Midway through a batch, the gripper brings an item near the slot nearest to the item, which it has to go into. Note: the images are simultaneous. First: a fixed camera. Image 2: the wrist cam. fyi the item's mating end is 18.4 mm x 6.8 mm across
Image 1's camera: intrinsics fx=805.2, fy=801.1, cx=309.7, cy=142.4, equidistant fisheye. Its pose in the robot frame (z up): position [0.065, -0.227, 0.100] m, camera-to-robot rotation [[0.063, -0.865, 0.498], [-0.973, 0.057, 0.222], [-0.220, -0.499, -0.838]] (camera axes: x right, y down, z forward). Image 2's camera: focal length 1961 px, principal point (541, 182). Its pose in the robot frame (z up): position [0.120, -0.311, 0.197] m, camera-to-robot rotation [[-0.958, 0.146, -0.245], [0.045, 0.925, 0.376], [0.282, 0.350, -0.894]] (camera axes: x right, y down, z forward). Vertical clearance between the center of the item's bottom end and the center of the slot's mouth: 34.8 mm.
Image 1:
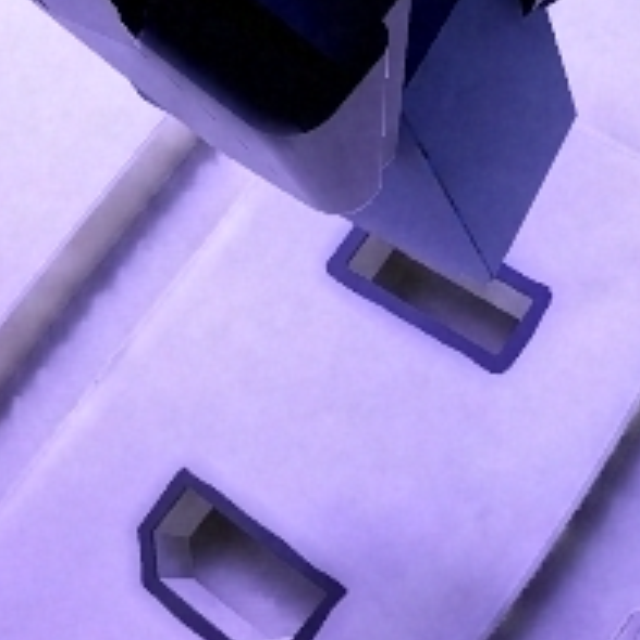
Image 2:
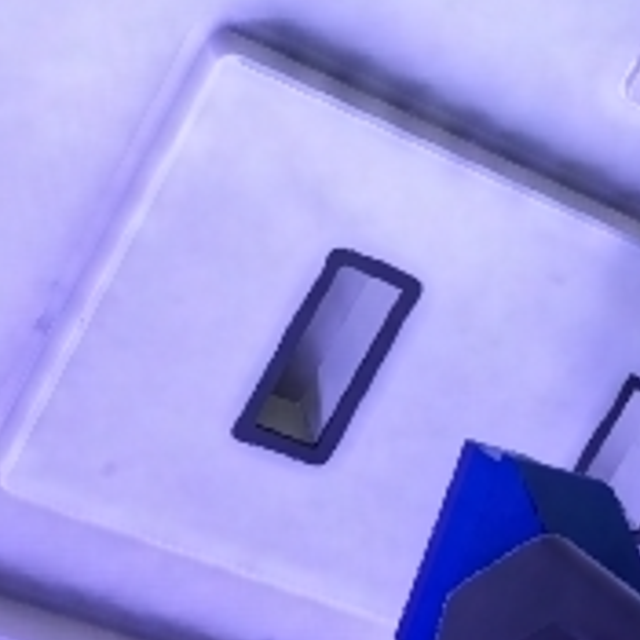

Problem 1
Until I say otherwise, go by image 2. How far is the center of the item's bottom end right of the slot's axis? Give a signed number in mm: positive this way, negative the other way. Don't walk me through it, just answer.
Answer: 4.0
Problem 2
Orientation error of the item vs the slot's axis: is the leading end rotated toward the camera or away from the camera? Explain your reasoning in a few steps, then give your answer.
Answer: Leading end at (462, 547)
10 mm back along its center line: (511, 588)
If it were straight, that would be at (492, 610)
The difference has a component of 9.7 px toward the camera
At about 10.06 px/mm, that's 9.7 / 10.06 = 1.0 mm
Its tail end leans asin(1.0 / 10) = 6° that way, so its leading end points away from the camera
Final answer: away
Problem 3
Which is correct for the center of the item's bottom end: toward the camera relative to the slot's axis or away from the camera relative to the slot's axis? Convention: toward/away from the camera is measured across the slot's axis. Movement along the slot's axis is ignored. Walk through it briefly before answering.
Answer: Image 2: leading end at (462, 547), slot at (328, 358)
Image 1: leading end at (356, 167), slot at (437, 281)
Let g be the gap along the axis, d the offset away from image 2's camera, and s the offset to the right in image 2
s ≈ 4.0 mm
In image 2 it looks 19.5 mm out along the axis: 0.47 g + 0.88 d - 0.02 s = 19.5
In image 1 it looks -3.4 mm across the axis (right is positive): -1.0 d + 0.09 s = -3.4
Solving: g = 34.6 mm, d = 3.8 mm
Final answer: away
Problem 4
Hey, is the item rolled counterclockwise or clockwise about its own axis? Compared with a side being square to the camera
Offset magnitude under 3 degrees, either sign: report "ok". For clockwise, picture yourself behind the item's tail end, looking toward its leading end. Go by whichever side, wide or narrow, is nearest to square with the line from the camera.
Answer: counterclockwise
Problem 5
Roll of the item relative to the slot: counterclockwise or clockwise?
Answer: counterclockwise
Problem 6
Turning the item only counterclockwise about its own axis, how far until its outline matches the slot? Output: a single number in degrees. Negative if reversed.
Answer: -5
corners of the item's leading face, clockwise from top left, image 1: (262, 63), (508, 190), (459, 281), (208, 144)
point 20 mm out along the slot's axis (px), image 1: (418, 198)
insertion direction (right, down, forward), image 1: [0.22, 0.50, 0.84]
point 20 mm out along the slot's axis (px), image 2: (369, 451)
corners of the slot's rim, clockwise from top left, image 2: (342, 262), (406, 290), (316, 450), (251, 425)
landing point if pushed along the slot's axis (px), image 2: (378, 371)
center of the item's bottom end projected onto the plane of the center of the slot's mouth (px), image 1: (414, 327)
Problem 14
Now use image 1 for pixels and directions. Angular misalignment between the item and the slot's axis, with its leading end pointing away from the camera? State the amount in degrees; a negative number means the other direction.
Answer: 12
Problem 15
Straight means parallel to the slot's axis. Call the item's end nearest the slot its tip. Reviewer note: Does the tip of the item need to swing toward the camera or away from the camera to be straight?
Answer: The tip needs to swing 12° toward the camera.
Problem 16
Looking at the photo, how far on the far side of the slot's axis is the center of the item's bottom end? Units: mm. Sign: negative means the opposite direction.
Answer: -4.1
